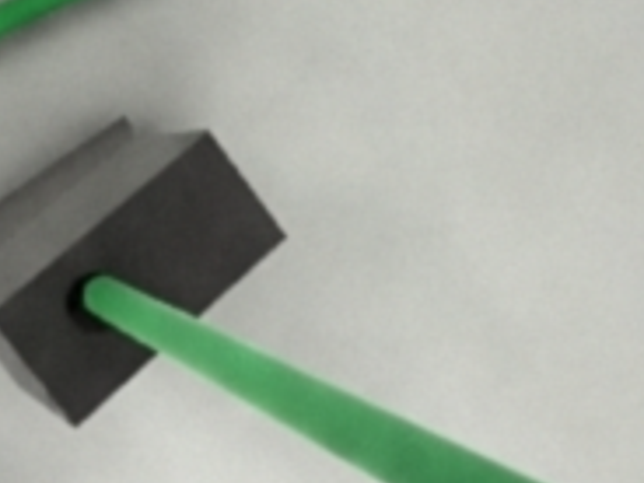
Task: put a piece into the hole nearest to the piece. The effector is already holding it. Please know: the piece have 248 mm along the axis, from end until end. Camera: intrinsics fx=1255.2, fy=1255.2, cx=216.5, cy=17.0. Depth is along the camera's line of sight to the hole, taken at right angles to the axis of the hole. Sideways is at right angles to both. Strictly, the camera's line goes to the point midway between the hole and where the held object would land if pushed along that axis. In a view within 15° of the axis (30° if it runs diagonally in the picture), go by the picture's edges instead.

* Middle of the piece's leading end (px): [102, 295]
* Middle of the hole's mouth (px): [95, 302]
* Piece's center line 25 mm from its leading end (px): [140, 315]
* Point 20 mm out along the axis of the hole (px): [123, 312]
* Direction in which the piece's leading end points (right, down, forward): [-0.37, 0.06, 0.93]

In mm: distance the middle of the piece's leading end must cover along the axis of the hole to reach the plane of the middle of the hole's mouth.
Can't tell exactly at this size: about 0 to 26 mm. A closer look would settle it.
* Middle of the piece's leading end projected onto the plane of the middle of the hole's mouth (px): [98, 294]
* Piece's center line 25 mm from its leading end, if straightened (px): [139, 307]

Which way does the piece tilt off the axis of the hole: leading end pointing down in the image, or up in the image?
Up

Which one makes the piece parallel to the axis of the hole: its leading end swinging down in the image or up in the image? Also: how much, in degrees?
3 deg down

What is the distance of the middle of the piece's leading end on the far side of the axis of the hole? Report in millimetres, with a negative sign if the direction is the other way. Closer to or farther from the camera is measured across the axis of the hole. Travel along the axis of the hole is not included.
0.0

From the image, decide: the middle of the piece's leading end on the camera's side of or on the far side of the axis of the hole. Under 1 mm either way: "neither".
neither

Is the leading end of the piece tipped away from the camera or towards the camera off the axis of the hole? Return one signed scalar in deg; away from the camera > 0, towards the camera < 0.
-2

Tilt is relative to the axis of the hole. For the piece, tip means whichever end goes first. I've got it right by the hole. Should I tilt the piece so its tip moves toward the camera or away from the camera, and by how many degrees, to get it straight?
Tip away from the camera, 2°
